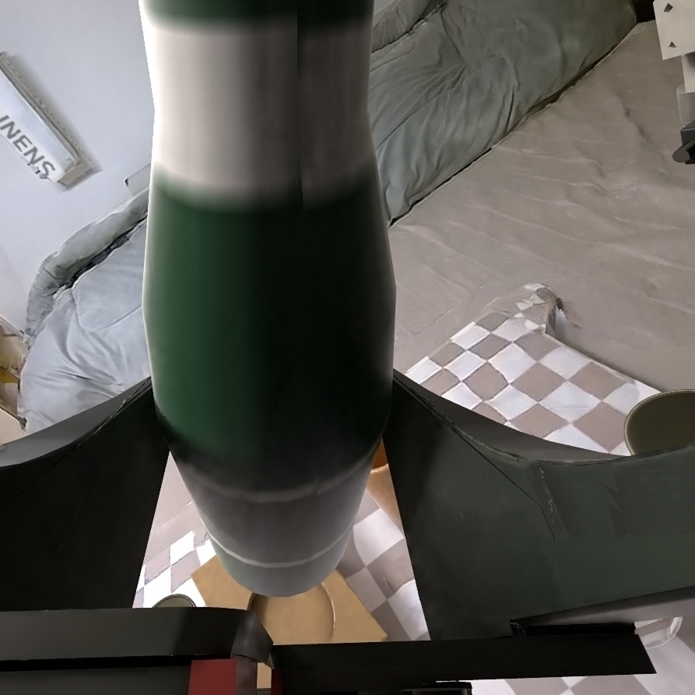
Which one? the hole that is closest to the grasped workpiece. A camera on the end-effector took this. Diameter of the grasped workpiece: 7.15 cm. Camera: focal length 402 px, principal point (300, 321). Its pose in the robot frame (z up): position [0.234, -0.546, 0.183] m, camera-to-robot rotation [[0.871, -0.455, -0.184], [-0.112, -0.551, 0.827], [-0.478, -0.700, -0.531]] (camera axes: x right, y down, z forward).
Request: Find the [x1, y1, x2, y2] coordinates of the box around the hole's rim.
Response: [246, 565, 334, 673]

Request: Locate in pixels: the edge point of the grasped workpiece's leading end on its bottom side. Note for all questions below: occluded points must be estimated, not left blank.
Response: (278, 597)

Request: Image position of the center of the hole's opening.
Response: (290, 614)

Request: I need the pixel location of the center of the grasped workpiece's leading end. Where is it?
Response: (281, 514)

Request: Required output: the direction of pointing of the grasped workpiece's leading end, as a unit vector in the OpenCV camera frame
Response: [-0.02, 0.70, 0.71]

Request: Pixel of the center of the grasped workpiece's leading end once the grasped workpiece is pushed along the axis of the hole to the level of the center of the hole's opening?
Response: (291, 608)

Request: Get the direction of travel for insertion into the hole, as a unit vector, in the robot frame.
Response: [-0.45, 0.15, -0.88]

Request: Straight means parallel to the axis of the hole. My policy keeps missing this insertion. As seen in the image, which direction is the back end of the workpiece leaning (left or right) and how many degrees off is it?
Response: Right, 2 degrees

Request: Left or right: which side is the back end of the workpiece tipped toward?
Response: Right

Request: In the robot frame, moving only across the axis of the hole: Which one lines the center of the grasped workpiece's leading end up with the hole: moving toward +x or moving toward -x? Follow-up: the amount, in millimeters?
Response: 1.1 mm -x

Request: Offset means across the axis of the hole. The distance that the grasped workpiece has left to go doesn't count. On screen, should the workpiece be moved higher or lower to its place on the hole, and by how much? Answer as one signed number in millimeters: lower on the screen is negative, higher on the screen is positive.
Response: -4.4 mm

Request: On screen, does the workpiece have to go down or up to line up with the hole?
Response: Down

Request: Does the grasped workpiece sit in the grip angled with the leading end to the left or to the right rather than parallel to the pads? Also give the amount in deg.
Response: 0°

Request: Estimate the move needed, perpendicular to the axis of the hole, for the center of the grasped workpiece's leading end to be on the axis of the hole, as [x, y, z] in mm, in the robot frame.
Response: [-1.1, -4.3, -0.2]

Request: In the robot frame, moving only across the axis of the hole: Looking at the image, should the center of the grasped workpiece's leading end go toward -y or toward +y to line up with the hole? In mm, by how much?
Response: 4.3 mm -y

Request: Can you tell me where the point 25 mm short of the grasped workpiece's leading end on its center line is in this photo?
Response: (280, 495)

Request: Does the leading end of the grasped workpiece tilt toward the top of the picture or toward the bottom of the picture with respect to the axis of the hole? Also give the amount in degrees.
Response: 3° up

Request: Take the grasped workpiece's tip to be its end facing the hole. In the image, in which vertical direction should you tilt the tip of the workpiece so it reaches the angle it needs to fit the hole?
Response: Down

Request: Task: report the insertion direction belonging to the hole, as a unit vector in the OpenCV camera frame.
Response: [0.01, 0.74, 0.67]
